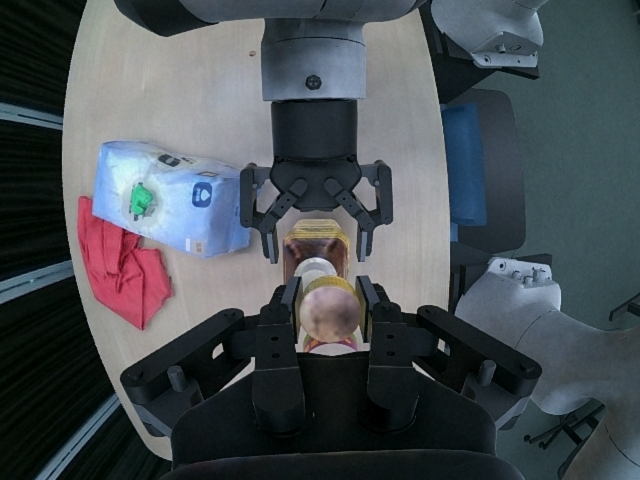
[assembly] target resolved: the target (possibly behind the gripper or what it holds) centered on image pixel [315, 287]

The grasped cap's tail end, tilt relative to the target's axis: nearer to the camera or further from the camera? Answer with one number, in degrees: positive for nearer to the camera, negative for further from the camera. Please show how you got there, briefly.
Leading end at (329, 302)
20 mm back along its center line: (330, 313)
If it were straight, that would be at (331, 317)
The difference has a component of 3.5 px nearer to the camera
At about 1.78 px/mm, that's 3.5 / 1.78 = 2.0 mm
Its tail end leans asin(2.0 / 20) = 6° that way, so its leading end points further from the camera
Final answer: 6
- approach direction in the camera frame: [-0.01, -0.16, 0.99]
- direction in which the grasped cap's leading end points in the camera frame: [0.02, -0.06, 1.00]
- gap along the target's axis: 27.3 mm
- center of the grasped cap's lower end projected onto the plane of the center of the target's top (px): (327, 287)
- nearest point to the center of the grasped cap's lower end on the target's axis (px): (314, 303)
